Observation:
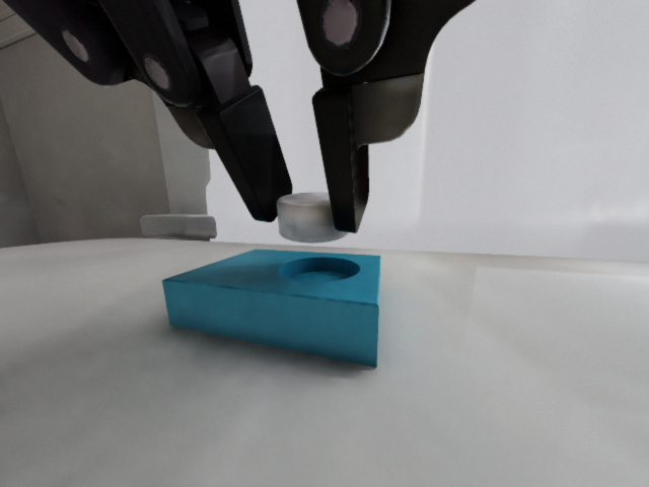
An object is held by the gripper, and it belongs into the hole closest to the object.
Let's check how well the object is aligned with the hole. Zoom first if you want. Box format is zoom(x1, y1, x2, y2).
zoom(240, 150, 390, 300)
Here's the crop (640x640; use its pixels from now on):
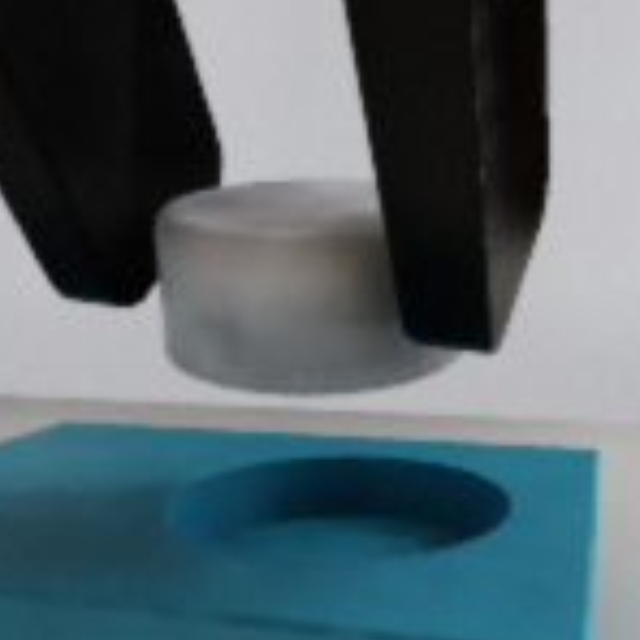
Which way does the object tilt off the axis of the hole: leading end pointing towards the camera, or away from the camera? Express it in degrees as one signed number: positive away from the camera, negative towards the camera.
+14
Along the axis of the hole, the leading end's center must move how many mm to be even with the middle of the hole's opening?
15.9 mm
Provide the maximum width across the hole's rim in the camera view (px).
347 px
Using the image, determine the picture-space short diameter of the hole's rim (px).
106 px
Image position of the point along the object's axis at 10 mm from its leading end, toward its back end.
(313,229)
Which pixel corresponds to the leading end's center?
(316,335)
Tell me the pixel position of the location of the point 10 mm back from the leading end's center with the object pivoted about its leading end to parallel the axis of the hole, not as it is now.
(313,226)
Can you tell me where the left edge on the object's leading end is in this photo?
(166,338)
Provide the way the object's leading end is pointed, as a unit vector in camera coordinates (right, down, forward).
[0.01, 0.91, 0.41]
